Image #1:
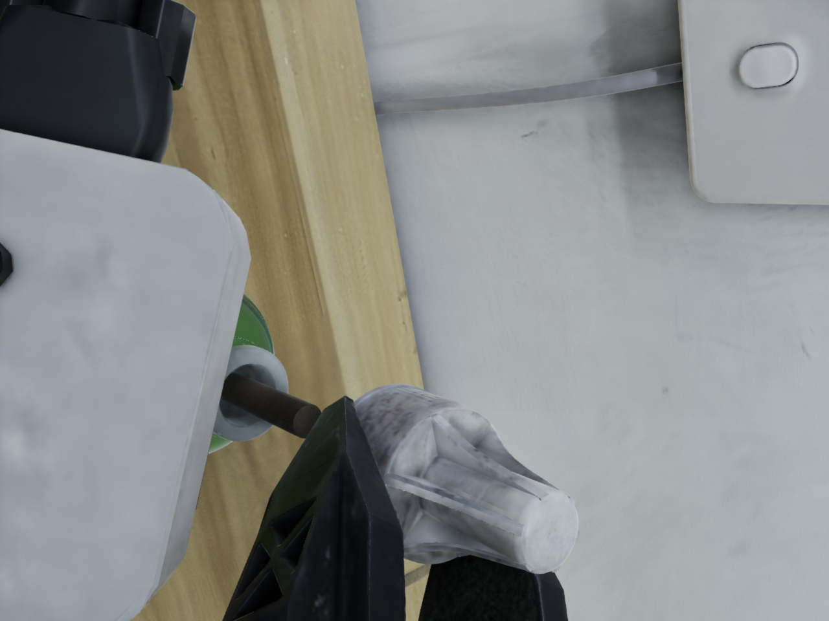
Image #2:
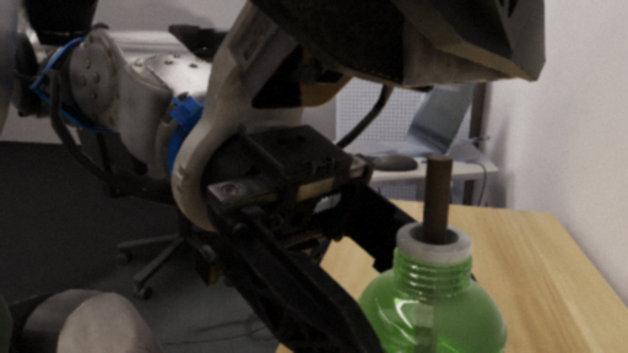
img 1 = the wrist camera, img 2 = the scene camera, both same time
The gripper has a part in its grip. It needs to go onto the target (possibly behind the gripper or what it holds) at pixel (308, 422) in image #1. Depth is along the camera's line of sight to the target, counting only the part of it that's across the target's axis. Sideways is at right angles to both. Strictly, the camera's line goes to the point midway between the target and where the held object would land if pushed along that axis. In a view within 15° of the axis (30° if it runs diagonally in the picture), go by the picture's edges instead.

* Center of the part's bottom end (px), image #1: (389, 459)
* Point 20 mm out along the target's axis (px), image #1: (372, 451)
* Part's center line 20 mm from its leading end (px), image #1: (458, 491)
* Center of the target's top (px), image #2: (439, 157)
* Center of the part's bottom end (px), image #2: (459, 83)
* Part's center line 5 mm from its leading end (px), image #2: (459, 62)
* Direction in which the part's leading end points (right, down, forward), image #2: [0.07, 0.98, 0.18]
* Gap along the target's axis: 20.4 mm
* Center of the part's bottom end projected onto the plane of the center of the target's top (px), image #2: (452, 160)
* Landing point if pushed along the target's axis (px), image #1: (324, 429)
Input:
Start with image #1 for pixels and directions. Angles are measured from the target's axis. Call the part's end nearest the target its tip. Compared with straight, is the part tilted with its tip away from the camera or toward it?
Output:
It's tilted with its tip away from the camera.
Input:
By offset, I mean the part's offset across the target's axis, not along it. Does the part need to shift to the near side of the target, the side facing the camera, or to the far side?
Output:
near
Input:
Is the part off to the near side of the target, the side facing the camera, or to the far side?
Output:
far
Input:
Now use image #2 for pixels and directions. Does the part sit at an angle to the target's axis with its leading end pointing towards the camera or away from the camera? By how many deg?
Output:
5° towards
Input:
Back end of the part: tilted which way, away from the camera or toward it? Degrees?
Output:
Away from the camera, 5°
